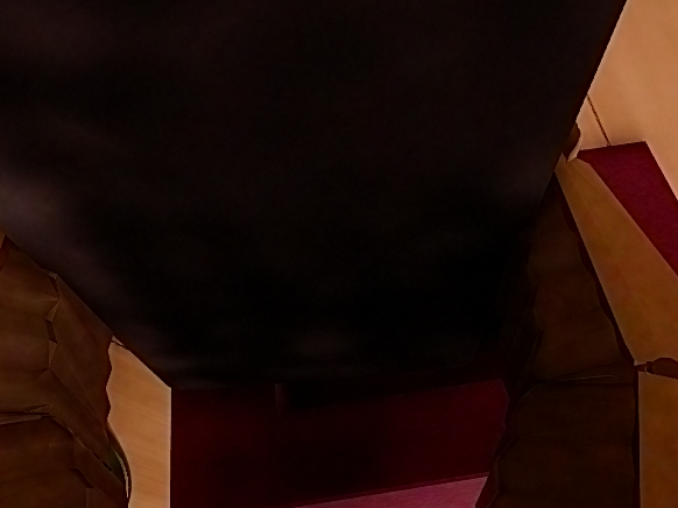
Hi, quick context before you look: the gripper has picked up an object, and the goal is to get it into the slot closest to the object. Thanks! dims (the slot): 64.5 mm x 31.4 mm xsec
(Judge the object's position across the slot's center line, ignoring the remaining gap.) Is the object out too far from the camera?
No
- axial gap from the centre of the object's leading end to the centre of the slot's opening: 15.5 mm
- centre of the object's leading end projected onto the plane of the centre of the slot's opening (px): (326, 356)
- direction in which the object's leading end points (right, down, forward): [0.04, 0.42, 0.91]
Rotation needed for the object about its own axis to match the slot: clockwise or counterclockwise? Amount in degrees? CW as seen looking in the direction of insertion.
4° counterclockwise
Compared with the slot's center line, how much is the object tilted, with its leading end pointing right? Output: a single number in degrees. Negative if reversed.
0
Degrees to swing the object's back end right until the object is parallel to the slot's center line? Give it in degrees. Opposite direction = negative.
0
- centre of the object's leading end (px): (319, 317)
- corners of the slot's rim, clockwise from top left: (266, 291), (537, 251), (579, 366), (276, 413)
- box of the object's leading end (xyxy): [179, 246, 466, 393]
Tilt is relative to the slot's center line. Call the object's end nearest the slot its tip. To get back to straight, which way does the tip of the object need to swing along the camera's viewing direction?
Toward the camera
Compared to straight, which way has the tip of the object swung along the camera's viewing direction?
Away from the camera
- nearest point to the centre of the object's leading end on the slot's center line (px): (415, 286)
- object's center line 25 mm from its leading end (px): (306, 263)
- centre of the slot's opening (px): (415, 327)
